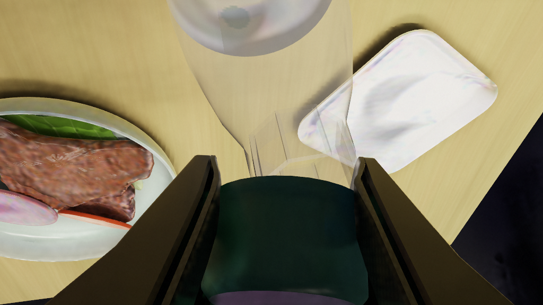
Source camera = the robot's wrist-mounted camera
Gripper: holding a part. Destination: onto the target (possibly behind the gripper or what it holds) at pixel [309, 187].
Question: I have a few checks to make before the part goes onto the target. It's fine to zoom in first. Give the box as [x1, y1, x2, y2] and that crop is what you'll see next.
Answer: [120, 0, 410, 290]
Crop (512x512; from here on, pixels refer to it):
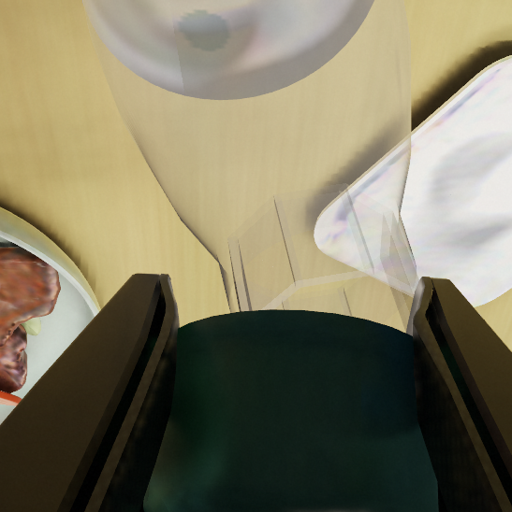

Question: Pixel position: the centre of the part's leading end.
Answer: [296, 369]

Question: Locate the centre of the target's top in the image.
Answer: [335, 330]

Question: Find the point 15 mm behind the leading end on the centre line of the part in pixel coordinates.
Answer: [289, 503]

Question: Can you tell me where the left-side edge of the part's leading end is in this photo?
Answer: [160, 368]

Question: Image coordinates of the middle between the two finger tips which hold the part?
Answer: [296, 330]

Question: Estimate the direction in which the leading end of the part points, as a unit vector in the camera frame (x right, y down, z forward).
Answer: [0.06, -0.88, 0.47]

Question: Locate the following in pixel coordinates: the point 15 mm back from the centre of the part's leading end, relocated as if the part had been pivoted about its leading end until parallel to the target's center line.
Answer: [324, 491]

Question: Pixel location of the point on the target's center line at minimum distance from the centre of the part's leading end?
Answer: [353, 398]

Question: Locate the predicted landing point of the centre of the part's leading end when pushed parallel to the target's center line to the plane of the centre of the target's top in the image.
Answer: [280, 298]

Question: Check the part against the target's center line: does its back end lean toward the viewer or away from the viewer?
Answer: away

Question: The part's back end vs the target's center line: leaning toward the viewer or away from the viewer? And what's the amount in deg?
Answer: away, 10.3°

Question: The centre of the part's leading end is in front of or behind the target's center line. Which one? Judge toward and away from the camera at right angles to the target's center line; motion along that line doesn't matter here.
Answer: in front

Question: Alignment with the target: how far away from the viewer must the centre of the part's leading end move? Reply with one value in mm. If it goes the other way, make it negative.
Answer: 10

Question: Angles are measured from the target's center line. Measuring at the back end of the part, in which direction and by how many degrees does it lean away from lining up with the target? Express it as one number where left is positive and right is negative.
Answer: +15.2°

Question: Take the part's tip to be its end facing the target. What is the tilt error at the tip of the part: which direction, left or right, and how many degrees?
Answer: Right, 15.2°

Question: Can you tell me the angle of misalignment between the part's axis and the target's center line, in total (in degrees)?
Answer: 18.3°
